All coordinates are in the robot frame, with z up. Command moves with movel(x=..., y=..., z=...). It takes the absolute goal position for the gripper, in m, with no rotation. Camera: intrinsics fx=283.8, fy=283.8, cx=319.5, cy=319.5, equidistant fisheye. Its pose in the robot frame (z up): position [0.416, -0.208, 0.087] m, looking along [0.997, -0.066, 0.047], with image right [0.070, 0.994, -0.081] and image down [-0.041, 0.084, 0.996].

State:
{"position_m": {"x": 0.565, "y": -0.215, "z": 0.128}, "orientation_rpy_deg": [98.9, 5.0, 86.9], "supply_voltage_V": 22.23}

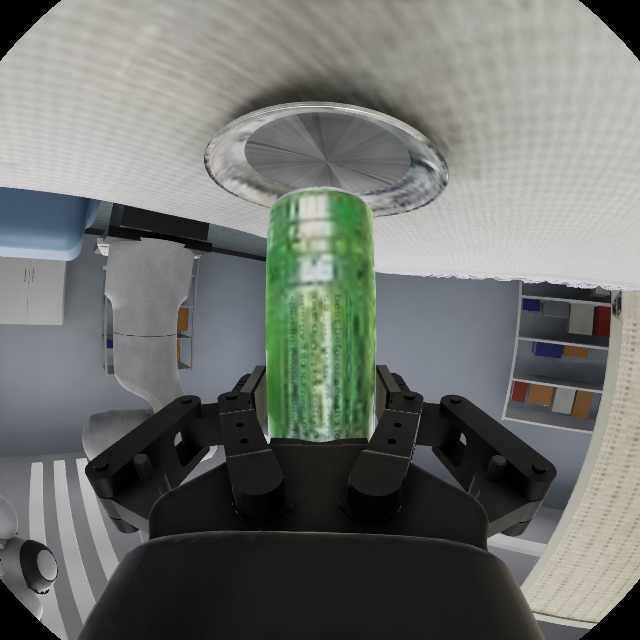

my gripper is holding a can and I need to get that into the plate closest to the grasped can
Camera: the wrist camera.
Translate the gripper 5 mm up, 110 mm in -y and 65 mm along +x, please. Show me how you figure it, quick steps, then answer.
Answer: Now at {"x": 0.565, "y": -0.215, "z": 0.128}
Move by {"x": 0.065, "y": -0.110, "z": 0.005}
x: 0.565 + 0.065 = 0.630
y: -0.215 - 0.110 = -0.325
z: 0.128 + 0.005 = 0.133
=> movel(x=0.630, y=-0.325, z=0.133)
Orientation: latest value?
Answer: [98.9, 5.0, 86.9]
